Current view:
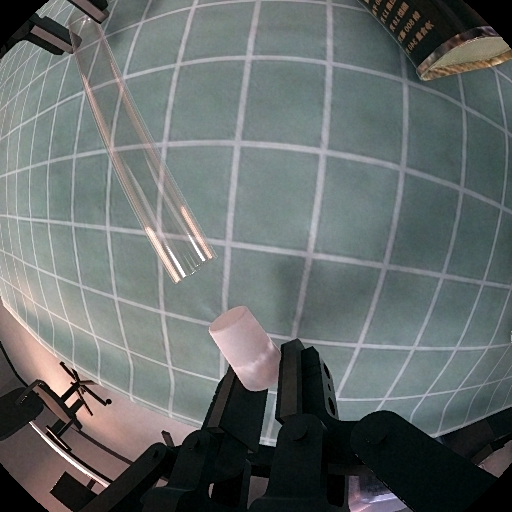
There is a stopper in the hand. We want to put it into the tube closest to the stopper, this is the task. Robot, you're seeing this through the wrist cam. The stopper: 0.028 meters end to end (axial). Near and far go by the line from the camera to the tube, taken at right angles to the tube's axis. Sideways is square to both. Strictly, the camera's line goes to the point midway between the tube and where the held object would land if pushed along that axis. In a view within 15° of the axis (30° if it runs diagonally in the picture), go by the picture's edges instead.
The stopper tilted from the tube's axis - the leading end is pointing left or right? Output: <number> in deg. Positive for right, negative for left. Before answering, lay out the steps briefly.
Leading end at (227, 318)
20 mm back along its center line: (255, 359)
If it were straight, that would be at (255, 358)
The difference has a component of 0.2 px right
At about 2.64 px/mm, that's 0.2 / 2.64 = 0.1 mm
Its rear end leans asin(0.1 / 20) = 0° that way
=> 0
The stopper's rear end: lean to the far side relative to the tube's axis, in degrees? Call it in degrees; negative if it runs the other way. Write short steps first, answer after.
Leading end at (227, 318)
20 mm back along its center line: (255, 359)
If it were straight, that would be at (255, 358)
The difference has a component of 0.5 px to the near side
At about 1.36 px/mm, that's 0.5 / 1.36 = 0.4 mm
Its rear end leans asin(0.4 / 20) = 1° that way, so its leading end points to the far side
=> -1
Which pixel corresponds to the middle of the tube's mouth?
(195, 270)
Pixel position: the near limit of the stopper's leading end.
(231, 324)
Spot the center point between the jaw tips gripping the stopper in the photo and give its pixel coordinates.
(273, 375)
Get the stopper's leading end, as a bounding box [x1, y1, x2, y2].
[207, 304, 246, 332]
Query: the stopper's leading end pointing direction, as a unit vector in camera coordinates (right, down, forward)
[-0.50, -0.86, -0.15]
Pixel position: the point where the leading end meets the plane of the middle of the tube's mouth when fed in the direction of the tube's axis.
(197, 272)
